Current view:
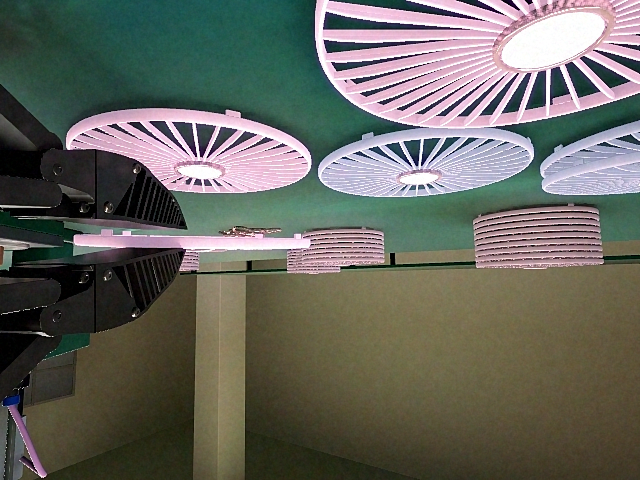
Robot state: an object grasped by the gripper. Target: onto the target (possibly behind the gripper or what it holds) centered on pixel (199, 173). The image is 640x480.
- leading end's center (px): (202, 232)
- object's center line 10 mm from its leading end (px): (202, 247)
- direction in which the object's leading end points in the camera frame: [0.02, -1.00, -0.01]
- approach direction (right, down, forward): [-0.02, -0.99, 0.11]
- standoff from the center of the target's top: 36.3 mm
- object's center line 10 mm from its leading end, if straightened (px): (202, 247)
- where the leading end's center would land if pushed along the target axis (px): (203, 178)
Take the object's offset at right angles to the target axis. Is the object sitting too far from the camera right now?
Yes
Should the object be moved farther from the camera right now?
No
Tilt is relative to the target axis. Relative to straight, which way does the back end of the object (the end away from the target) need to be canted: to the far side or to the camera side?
Camera side
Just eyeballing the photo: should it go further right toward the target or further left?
It should go further left.
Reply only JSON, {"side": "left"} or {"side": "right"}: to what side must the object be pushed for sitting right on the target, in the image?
{"side": "left"}
